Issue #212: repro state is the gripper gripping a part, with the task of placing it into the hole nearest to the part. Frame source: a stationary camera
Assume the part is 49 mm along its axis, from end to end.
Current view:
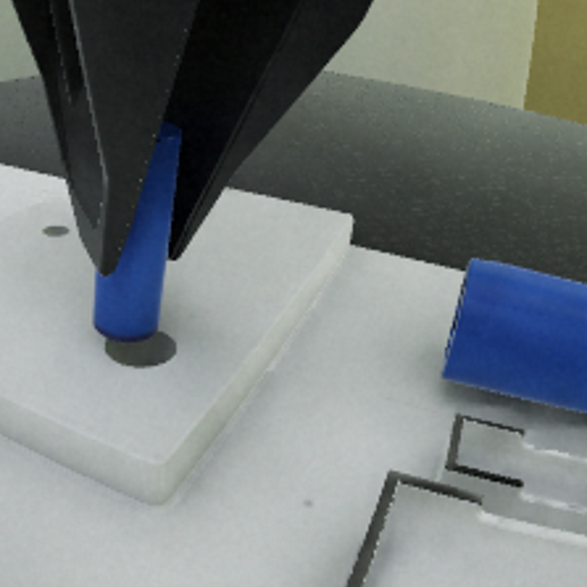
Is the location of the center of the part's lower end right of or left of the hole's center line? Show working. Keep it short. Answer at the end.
Bottom at (125,324), hole at (140,346)
Gap along the axis ≈ 2.0 mm
Pushed straight in, it lands at (125,331)
Its miss has a component of 15.0 px left
Scale that way ≈ 4.2 px/mm
Offset = 15.0 / 4.2 = 3.6 mm
Answer: Left
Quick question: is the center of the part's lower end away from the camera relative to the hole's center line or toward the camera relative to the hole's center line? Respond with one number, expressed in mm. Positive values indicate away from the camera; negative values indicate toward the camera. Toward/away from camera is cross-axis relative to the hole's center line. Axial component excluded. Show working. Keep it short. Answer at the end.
Bottom at (125,324), hole at (140,346)
Gap along the axis ≈ 2.0 mm
Pushed straight in, it lands at (125,331)
Its miss has a component of 14.9 px away from the camera
Scale that way ≈ 2.27 px/mm
Offset = 14.9 / 2.27 = 6.6 mm
Answer: +6.6
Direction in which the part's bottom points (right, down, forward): [-0.10, 0.90, 0.42]
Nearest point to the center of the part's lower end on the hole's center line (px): (140,339)
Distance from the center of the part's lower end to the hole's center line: 7.5 mm
